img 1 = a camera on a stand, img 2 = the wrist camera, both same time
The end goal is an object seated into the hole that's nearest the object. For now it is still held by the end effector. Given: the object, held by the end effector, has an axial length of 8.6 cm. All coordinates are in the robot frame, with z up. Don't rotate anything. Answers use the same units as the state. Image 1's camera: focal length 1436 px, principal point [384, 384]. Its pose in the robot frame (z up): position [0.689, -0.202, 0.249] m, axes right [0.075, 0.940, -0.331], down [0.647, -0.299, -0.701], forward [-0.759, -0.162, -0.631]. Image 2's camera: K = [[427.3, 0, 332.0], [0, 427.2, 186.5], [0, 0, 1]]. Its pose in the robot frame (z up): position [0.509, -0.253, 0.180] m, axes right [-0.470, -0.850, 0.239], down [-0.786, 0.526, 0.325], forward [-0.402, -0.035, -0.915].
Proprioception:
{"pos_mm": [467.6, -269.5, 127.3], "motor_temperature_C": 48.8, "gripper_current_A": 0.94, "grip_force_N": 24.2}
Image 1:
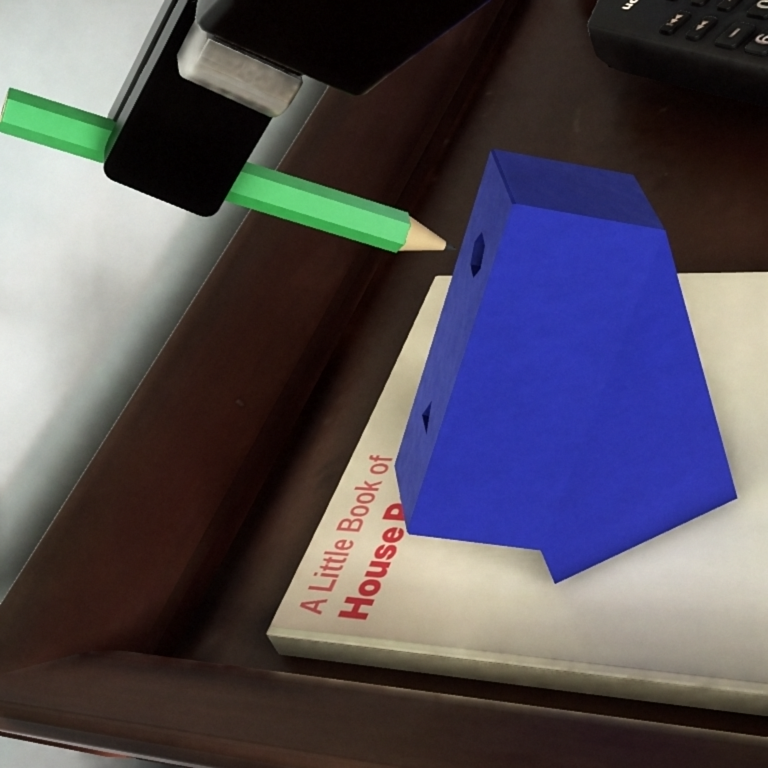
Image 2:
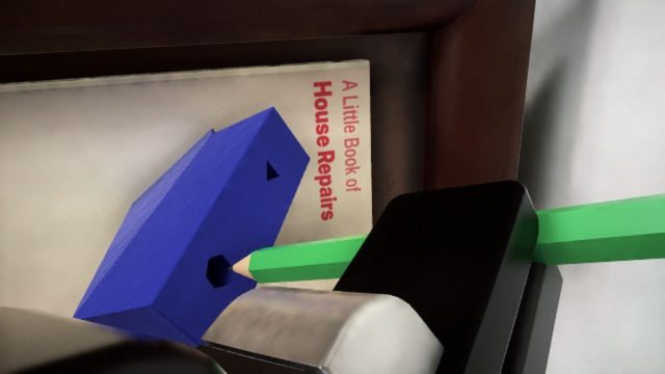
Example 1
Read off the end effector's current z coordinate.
127.3 mm

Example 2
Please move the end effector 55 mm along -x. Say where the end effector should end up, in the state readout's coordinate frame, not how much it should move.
[412.6, -269.5, 127.3]

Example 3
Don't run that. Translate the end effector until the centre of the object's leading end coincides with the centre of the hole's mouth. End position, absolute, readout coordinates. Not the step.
[466.3, -266.1, 123.5]
